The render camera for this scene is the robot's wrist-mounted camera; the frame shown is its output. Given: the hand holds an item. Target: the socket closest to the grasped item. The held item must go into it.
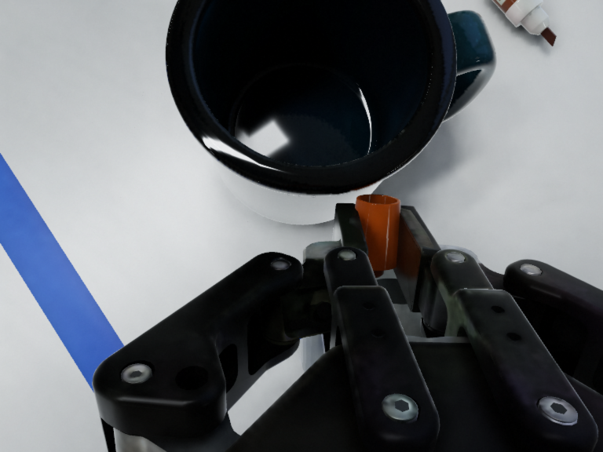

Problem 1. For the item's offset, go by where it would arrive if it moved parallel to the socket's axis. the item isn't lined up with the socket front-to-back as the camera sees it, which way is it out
forward, toward the camera

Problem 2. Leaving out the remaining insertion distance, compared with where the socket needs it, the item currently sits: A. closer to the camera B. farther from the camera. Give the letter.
A

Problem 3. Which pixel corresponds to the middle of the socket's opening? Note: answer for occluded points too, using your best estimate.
x=395, y=290

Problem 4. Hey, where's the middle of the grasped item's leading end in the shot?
x=370, y=274

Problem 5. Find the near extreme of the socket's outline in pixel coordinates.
x=395, y=303

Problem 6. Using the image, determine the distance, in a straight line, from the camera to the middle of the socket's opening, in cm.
17.9 cm

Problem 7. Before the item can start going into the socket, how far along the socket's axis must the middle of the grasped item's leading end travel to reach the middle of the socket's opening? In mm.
6.6 mm

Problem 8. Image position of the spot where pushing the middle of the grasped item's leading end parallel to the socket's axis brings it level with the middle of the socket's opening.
x=369, y=290

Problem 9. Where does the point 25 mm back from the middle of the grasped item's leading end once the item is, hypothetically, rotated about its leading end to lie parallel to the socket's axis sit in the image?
x=376, y=209

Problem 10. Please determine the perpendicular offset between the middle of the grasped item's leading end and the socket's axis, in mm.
9.8 mm
